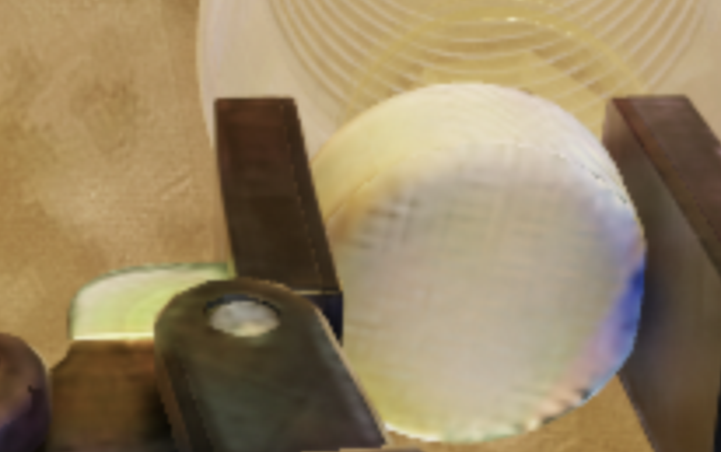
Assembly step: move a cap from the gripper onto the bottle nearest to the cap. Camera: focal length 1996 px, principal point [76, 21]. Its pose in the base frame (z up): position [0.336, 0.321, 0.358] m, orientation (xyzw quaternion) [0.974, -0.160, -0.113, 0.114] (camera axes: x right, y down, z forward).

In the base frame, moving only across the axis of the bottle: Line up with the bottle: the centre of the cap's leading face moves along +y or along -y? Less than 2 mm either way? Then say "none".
none

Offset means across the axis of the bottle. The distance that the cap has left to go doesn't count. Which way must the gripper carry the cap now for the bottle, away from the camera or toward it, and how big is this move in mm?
Toward the camera, 0.8 mm.

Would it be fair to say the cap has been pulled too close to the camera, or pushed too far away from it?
pushed

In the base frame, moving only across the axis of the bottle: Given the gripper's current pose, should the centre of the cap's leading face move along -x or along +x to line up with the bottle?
+x

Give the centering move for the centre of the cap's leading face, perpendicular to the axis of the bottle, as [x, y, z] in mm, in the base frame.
[3.9, -0.3, 0.0]

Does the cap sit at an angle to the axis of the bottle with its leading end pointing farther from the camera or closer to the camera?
closer

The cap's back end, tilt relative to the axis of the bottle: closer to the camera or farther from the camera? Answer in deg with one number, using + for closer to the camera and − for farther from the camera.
-10

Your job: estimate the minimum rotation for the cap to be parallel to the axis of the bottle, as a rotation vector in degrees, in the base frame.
[-12, -7, 0]
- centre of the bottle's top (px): [498, 201]
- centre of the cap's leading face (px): [454, 236]
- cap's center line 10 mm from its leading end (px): [475, 299]
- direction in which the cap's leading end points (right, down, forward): [0.00, -0.41, 0.91]
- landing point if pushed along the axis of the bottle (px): [454, 209]
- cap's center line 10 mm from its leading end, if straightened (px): [453, 281]
